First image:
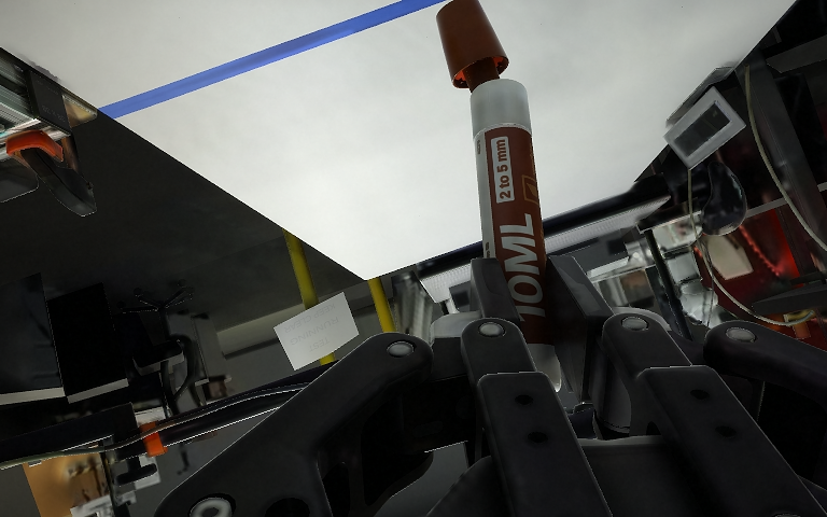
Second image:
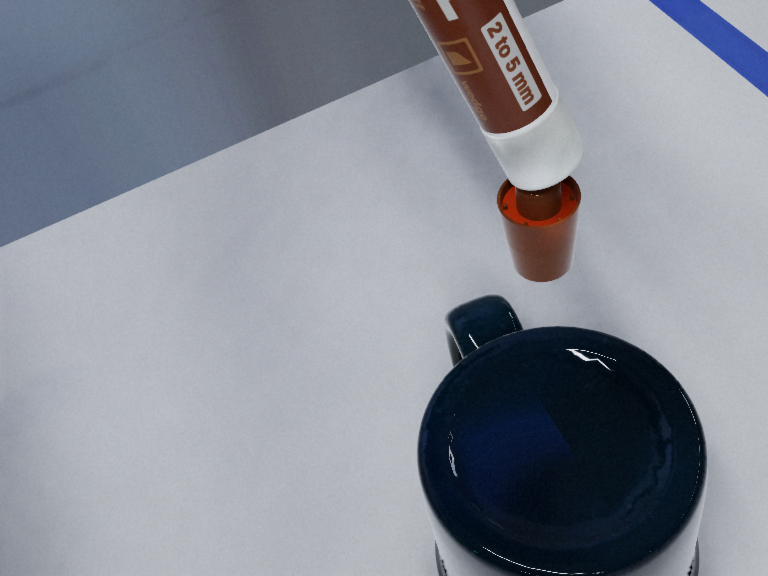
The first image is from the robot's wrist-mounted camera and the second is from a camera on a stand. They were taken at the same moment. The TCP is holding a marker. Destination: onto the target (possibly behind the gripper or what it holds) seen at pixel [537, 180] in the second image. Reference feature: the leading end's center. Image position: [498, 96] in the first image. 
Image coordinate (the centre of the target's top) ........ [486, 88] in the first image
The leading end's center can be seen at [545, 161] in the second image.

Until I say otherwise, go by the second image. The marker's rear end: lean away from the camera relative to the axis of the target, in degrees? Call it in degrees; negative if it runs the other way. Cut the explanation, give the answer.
5
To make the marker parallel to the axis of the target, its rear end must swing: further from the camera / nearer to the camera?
Nearer
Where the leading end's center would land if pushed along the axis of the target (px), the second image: [546, 174]
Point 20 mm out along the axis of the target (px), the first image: [507, 145]
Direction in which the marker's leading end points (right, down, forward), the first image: [-0.04, -0.93, 0.37]
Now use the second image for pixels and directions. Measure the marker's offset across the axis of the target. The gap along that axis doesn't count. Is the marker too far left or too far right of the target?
right
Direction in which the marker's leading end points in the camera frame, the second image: [0.48, 0.62, 0.62]
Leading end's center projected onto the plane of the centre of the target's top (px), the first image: [494, 84]
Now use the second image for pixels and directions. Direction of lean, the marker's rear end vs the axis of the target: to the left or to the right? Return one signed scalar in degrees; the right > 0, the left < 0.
-19
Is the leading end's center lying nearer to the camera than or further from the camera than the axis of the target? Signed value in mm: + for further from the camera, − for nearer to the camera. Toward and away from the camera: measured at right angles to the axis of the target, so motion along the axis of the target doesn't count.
2
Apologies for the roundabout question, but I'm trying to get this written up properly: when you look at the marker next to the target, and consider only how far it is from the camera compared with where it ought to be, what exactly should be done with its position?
Move it closer to the camera
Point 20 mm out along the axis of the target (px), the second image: [532, 111]
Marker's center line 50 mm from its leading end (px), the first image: [513, 243]
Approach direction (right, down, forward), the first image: [-0.31, -0.93, 0.17]
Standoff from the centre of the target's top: 4 mm
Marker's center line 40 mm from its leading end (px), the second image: [469, 14]
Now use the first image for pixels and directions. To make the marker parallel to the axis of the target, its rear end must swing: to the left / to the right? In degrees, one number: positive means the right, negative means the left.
12
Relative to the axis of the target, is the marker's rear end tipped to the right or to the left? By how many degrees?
Left, 12 degrees
